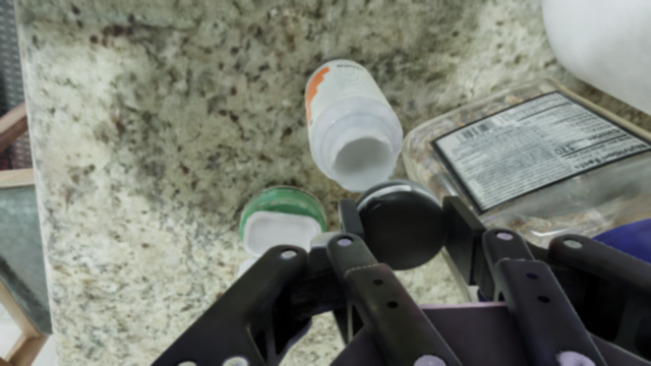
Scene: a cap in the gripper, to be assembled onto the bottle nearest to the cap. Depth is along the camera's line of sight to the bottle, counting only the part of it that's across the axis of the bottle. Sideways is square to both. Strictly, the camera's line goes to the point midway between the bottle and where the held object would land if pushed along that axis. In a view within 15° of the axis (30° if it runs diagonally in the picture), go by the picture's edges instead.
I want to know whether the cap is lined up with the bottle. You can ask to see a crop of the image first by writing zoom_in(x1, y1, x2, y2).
zoom_in(240, 100, 460, 320)
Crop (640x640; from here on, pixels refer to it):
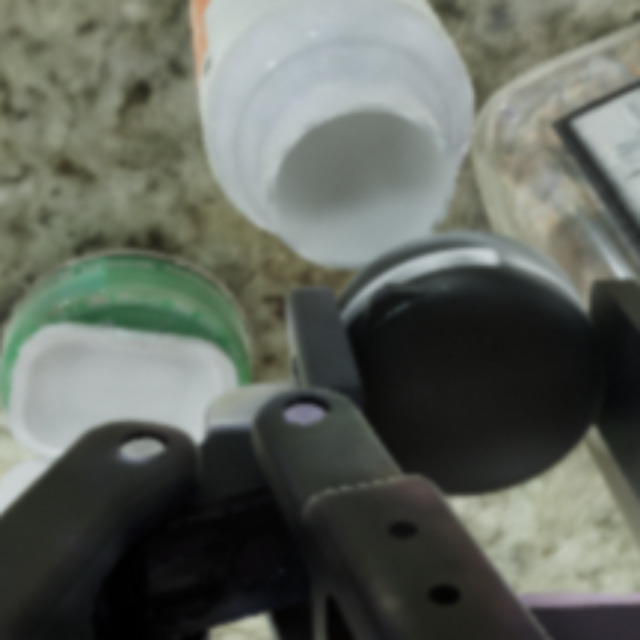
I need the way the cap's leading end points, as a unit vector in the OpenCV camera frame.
[0.00, -0.49, 0.87]
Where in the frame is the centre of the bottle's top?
x=361, y=190
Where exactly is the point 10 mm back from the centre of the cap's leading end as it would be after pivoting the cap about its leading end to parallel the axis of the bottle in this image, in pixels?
x=469, y=382
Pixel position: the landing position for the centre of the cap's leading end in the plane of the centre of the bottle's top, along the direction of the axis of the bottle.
x=420, y=257
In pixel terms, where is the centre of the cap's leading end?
x=453, y=341
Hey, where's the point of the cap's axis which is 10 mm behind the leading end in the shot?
x=463, y=380
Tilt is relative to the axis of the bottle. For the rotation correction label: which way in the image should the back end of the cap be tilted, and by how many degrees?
Right, 4°
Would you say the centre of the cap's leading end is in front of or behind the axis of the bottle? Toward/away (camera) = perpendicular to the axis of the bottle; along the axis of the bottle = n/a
Behind
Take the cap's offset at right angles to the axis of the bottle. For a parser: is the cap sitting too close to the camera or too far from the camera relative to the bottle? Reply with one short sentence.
It is too far from the camera.
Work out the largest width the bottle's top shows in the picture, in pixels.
191 px
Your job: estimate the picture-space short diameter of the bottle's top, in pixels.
161 px
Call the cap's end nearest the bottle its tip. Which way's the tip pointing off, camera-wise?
Away from the camera.
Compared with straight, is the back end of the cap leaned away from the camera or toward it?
Toward the camera
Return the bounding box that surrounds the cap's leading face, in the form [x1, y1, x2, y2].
[324, 228, 583, 441]
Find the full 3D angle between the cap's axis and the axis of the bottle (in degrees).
5°
